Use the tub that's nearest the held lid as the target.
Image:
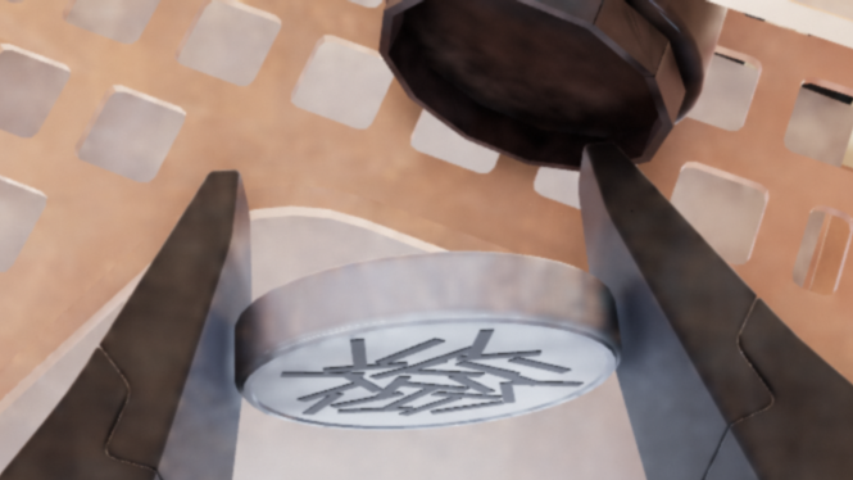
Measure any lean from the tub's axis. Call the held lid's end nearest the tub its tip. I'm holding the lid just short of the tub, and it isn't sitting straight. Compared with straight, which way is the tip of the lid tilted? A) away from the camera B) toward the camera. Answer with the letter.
A

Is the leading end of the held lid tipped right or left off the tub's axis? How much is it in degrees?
left, 26 degrees

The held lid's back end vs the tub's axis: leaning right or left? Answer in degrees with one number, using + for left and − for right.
-26

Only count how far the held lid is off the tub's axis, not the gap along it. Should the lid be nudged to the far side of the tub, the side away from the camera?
No
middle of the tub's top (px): (520, 88)
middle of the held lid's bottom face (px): (424, 321)
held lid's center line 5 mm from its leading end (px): (427, 359)
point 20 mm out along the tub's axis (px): (468, 213)
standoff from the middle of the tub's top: 35 mm
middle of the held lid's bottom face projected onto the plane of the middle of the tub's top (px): (518, 97)
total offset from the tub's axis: 2 mm
